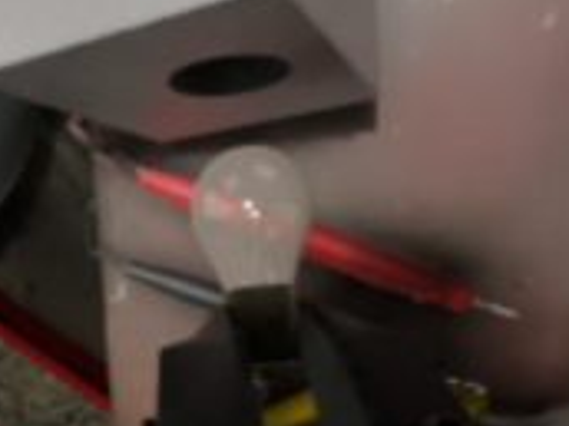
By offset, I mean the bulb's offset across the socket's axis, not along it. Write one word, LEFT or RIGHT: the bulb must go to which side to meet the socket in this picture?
LEFT
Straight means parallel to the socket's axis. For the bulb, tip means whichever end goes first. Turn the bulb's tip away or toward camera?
toward
